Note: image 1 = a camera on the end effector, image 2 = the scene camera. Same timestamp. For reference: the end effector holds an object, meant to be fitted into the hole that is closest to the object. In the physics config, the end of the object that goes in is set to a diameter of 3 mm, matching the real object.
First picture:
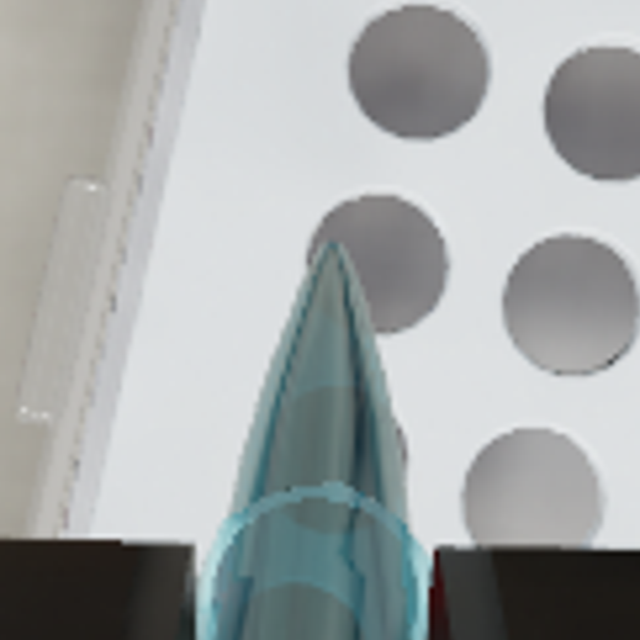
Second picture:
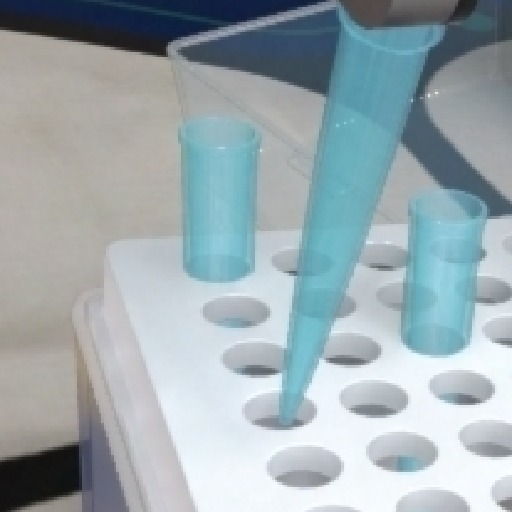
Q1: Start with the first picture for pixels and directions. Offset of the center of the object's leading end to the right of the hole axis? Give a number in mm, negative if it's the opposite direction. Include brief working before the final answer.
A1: Lower end at (332, 254), hole at (378, 261)
Gap along the axis ≈ 6.8 mm
Pushed straight in, it lands at (331, 259)
Its miss has a component of 46.9 px to the left
Scale that way ≈ 19.04 px/mm
Offset = 46.9 / 19.04 = 2.5 mm
Final answer: -2.5
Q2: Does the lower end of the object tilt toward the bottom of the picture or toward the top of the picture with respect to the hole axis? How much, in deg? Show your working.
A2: Lower end at (332, 254)
50 mm back along its center line: (317, 578)
If it were straight, that would be at (338, 202)
The difference has a component of 375.8 px toward the bottom of the picture
At about 28.12 px/mm, that's 375.8 / 28.12 = 13.4 mm
Its back end leans asin(13.4 / 50) = 16° that way, so its lower end points toward the top of the picture
Final answer: Up, 16 degrees
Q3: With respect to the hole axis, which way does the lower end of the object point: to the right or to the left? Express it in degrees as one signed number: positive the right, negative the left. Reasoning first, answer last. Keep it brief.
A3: Lower end at (332, 254)
50 mm back along its center line: (317, 578)
If it were straight, that would be at (338, 202)
The difference has a component of 18.4 px to the left
At about 28.14 px/mm, that's 18.4 / 28.14 = 0.7 mm
Its back end leans asin(0.7 / 50) = 1° that way, so its lower end points to the right
Final answer: 1
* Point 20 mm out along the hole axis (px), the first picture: (386, 246)
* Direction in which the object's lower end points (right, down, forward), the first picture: [-0.08, -0.19, 0.98]
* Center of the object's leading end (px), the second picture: (286, 419)
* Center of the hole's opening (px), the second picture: (305, 464)
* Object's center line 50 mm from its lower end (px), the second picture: (384, 40)
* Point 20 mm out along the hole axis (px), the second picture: (317, 308)
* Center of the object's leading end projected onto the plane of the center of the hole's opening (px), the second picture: (282, 470)
